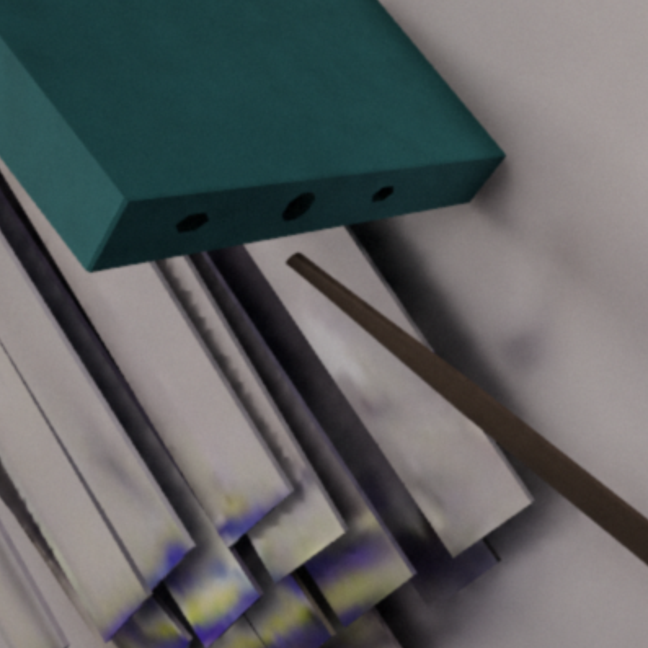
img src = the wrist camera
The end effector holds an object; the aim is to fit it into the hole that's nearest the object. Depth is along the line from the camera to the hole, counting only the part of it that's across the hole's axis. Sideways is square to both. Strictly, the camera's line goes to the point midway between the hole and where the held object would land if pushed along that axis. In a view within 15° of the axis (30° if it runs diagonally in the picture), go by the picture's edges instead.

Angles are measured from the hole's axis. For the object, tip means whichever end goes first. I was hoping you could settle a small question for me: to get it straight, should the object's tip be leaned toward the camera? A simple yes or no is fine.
No
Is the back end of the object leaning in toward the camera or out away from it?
away
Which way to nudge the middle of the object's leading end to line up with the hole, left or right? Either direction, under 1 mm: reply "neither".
Right
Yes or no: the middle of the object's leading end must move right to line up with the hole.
Yes
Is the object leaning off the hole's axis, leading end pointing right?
No
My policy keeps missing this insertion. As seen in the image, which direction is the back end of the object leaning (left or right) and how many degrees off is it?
Right, 12 degrees
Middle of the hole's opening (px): [298, 206]
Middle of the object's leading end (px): [293, 258]
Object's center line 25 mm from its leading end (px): [418, 358]
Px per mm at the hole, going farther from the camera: 3.0
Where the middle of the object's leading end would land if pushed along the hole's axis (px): [269, 227]
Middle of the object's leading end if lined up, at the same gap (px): [322, 237]
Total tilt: 13 deg
